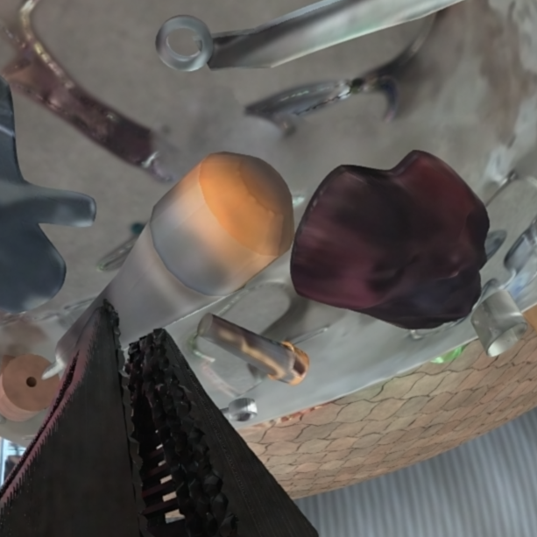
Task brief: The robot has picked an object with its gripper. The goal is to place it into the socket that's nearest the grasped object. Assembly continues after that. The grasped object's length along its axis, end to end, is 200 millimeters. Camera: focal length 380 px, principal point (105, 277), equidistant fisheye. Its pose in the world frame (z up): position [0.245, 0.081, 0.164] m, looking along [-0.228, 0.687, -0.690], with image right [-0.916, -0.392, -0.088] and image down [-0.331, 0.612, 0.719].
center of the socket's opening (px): (31, 382)
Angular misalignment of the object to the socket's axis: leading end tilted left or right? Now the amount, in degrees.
right, 1°
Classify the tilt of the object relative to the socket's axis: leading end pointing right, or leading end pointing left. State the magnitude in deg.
right, 1°
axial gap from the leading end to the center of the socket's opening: 19.1 mm
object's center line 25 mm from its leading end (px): (51, 370)
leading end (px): (43, 377)
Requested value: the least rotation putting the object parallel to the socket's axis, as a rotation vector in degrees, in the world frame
[4, 0, 0]
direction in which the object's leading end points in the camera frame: [-0.35, 0.40, 0.85]
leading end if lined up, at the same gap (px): (37, 375)
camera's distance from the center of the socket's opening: 26.2 cm
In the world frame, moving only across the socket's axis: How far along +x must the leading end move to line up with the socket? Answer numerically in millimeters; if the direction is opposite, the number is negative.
3.9
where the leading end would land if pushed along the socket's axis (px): (36, 383)
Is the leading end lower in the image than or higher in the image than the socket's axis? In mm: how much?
lower, 0.8 mm
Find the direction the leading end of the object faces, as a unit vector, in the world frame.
[0.00, 0.96, -0.27]
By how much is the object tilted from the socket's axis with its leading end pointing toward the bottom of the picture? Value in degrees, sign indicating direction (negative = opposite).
-4
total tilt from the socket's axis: 4°
